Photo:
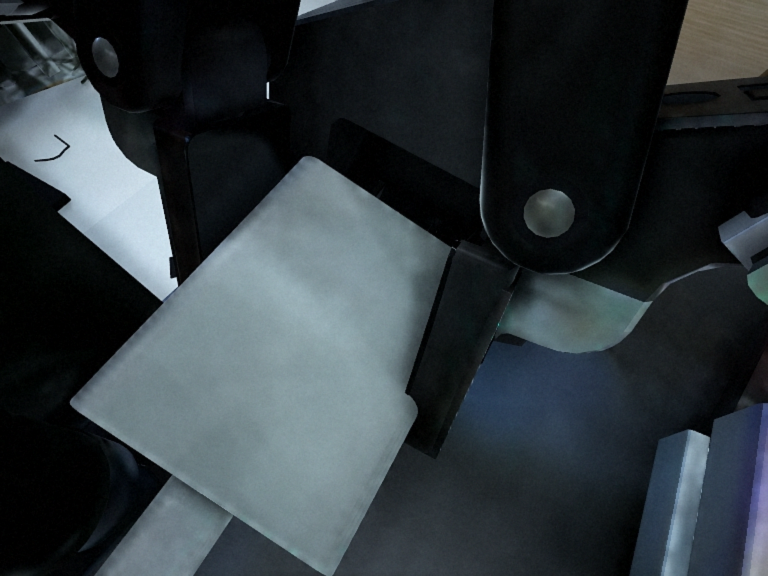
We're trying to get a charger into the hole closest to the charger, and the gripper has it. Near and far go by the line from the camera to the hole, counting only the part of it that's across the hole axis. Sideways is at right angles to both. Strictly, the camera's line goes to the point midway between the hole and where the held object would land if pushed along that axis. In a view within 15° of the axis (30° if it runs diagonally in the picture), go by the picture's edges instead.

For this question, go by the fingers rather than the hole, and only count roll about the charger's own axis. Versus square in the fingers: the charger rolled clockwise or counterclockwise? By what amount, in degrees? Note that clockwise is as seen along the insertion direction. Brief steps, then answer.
Across its leading end, its midline runs from (376, 188) to (437, 228)
Square in the fingers, that would run from (375, 195) to (440, 221)
So it's rolled about 18° clockwise
Final answer: clockwise, 18 degrees

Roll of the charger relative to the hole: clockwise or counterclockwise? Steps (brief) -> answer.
Across its leading end, its midline runs from (376, 188) to (437, 228)
Matched to the hole, that would run from (375, 191) to (439, 225)
So it's rolled about 10° clockwise
Final answer: clockwise

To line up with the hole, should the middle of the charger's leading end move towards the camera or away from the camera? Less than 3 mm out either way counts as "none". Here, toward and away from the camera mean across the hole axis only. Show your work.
Leading end at (407, 208), hole at (407, 206)
Gap along the axis ≈ 1.0 mm
Pushed straight in, it lands at (409, 205)
Its miss has a component of 1.1 px towards the camera
Scale that way ≈ 3.96 px/mm
Offset = 1.1 / 3.96 = 0.3 mm
Final answer: none

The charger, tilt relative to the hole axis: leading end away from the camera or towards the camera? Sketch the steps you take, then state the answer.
If it were straight, the charger would be seen about 42° from end-on
It's seen about 53° from end-on
Its rear end leans 53 - 42 = 11° away from the camera, so its leading end points towards the camera
Final answer: towards

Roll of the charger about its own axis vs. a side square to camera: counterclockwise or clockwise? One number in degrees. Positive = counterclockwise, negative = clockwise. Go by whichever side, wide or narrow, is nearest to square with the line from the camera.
4
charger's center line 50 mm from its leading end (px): (237, 447)
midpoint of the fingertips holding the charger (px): (329, 356)
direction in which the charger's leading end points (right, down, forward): [0.49, -0.74, 0.45]
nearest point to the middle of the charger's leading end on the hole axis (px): (405, 208)
